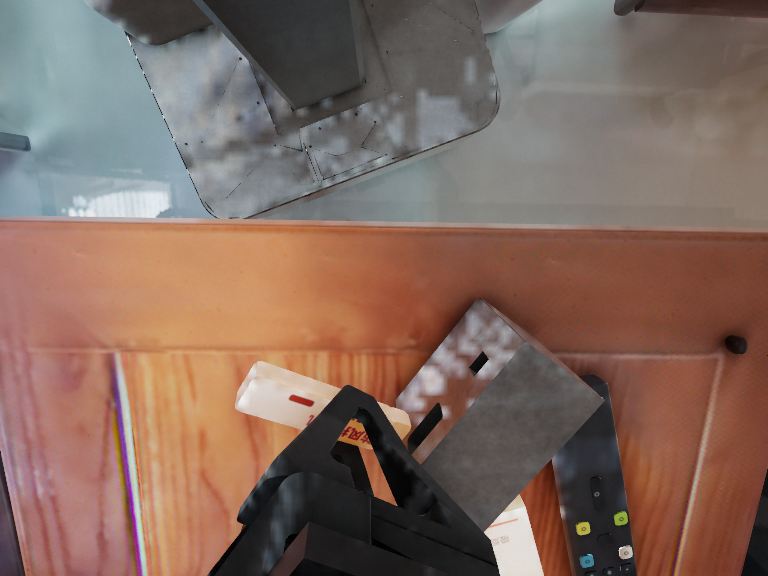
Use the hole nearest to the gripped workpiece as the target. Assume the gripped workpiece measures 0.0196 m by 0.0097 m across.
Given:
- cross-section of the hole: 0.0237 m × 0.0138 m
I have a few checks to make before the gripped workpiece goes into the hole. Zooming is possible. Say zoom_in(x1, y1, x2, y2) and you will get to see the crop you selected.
zoom_in(240, 260, 500, 520)
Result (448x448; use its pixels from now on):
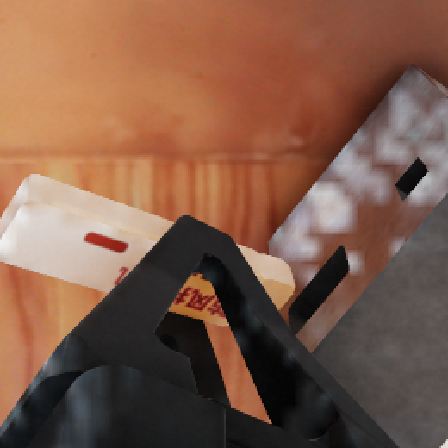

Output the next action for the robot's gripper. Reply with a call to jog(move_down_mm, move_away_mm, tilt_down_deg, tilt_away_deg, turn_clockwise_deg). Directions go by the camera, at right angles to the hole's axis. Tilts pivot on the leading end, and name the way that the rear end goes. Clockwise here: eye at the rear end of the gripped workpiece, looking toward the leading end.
jog(-7.9, -7.3, -13, 13, -9)

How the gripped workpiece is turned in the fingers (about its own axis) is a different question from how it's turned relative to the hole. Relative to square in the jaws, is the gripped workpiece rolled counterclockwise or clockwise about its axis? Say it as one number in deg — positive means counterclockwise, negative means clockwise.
0

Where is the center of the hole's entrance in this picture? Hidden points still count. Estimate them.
[317, 290]

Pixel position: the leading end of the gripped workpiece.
[275, 299]

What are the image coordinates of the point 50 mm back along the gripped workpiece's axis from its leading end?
[101, 243]

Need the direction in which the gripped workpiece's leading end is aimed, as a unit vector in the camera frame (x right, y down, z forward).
[0.83, 0.40, 0.39]

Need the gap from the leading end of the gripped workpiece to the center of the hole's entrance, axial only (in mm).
6 mm

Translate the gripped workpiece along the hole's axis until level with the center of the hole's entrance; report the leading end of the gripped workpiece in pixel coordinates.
[292, 311]
